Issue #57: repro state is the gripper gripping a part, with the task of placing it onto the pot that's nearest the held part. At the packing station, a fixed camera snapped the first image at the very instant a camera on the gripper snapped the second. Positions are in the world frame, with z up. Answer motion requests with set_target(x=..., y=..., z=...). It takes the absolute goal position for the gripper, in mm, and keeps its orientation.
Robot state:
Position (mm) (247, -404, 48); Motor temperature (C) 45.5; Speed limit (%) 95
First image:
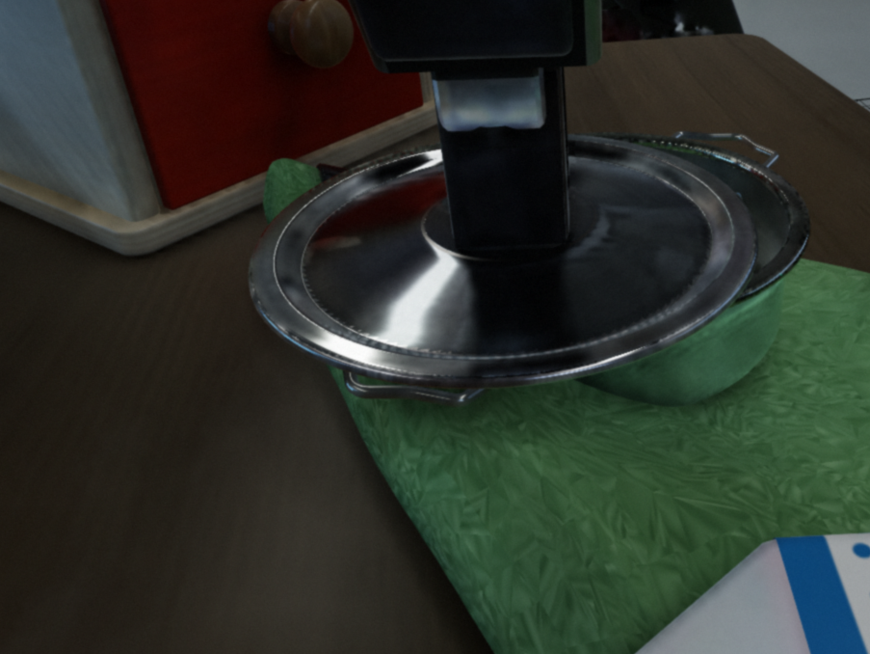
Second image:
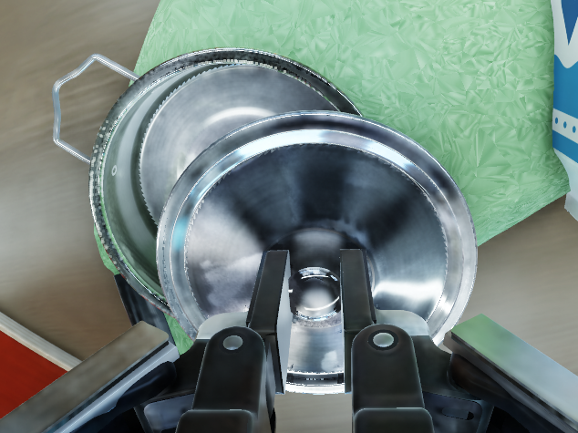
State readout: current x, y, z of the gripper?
(247, -404, 48)
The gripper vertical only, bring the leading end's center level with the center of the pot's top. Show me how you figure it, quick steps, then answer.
Now at (247, -404, 48)
Move by (0, 0, -7)
x: 247 + 0 = 247
y: -404 + 0 = -404
z: 48 - 7 = 41
Final answer: set_target(x=247, y=-404, z=41)
